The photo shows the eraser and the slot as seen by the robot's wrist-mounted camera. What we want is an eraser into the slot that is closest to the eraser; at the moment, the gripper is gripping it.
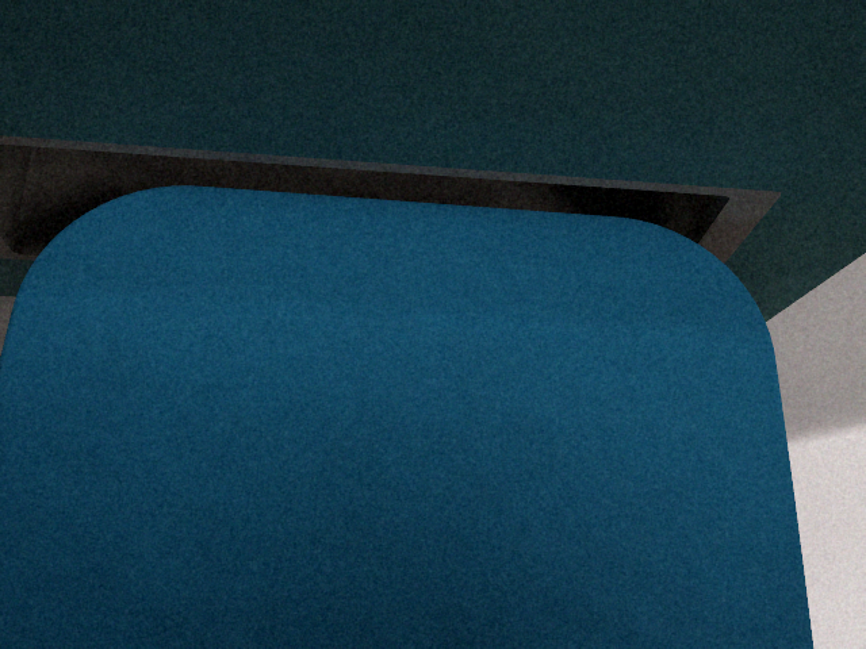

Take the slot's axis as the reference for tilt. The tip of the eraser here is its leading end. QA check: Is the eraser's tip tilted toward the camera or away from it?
The tip is tilted 9.2° away from the camera.
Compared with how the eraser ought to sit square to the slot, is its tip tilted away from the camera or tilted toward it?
Away from the camera
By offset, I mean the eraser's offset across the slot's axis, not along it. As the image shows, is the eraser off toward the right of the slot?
Yes
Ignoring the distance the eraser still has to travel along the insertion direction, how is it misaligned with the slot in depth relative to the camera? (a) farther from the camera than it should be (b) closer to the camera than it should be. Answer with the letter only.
a
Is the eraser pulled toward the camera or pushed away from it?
pushed
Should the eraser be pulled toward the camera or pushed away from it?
pulled
